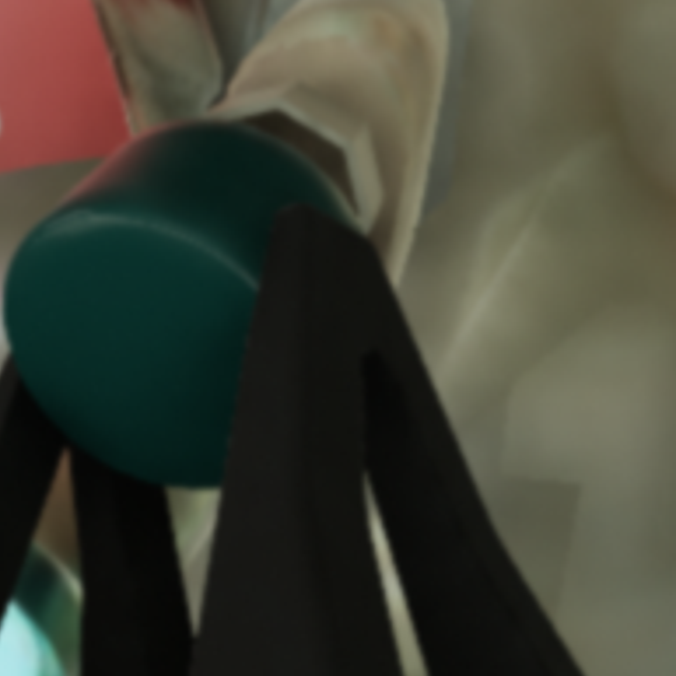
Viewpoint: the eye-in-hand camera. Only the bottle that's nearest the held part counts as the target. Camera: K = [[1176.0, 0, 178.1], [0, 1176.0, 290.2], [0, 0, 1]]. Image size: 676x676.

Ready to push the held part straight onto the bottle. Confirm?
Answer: Not yet. Tilt the held part's back end 10 degrees to the right and 14 degrees toward the top of the picture, pivoting on its leading end. Then push it straight on.
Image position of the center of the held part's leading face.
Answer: (224, 258)
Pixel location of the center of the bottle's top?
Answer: (263, 206)
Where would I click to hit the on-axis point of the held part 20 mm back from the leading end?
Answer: (152, 351)
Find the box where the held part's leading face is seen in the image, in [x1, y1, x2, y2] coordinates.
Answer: [89, 118, 371, 384]
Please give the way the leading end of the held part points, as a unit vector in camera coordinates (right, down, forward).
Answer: [0.41, -0.50, 0.76]
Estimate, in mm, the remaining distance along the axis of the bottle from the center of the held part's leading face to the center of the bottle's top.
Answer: 26.3 mm
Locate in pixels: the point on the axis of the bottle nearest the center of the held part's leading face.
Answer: (222, 256)
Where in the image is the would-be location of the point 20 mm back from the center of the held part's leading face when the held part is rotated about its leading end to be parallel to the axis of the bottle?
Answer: (182, 311)
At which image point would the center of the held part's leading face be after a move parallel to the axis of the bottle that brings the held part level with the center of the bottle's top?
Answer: (264, 208)
